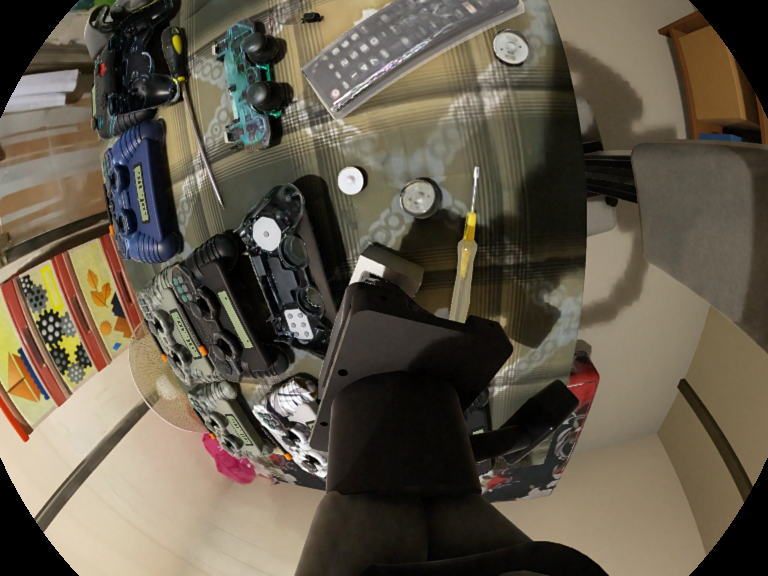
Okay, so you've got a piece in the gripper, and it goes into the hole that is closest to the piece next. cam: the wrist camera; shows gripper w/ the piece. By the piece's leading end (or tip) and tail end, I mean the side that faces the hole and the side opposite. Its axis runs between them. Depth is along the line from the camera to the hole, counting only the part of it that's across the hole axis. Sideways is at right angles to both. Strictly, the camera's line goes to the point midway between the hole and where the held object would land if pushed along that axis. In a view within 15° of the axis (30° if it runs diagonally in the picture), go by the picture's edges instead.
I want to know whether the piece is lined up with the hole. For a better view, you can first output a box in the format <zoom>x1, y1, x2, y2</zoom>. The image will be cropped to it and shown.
<zoom>340, 230, 440, 330</zoom>
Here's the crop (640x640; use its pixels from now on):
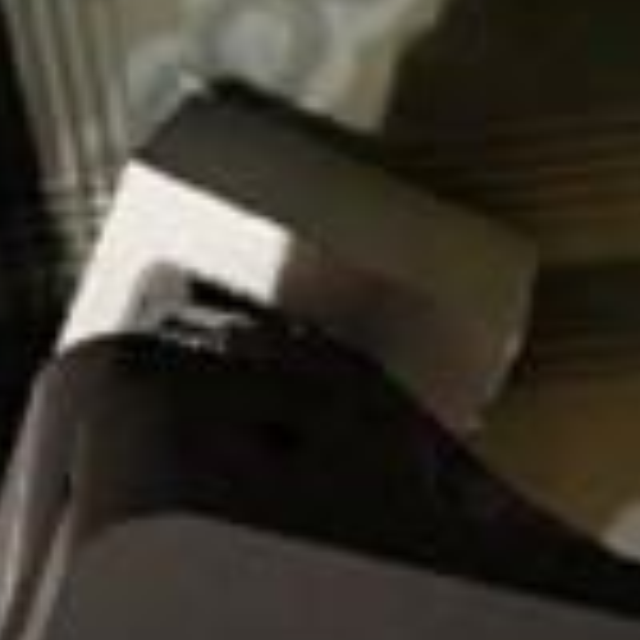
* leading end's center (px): (237, 358)
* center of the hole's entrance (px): (223, 351)
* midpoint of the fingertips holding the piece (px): (287, 383)
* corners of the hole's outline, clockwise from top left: (157, 256), (335, 337), (287, 442), (114, 364)
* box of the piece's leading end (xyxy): [154, 301, 321, 411]
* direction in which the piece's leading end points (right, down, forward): [0.20, -0.40, 0.89]
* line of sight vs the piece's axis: 27 degrees
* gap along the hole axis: 0.4 mm
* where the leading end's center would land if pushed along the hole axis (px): (237, 357)
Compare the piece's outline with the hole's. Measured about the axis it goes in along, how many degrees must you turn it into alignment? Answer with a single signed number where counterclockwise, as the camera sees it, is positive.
-14 degrees
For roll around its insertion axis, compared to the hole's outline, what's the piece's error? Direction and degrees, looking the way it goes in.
Counterclockwise 14°
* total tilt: 0 degrees
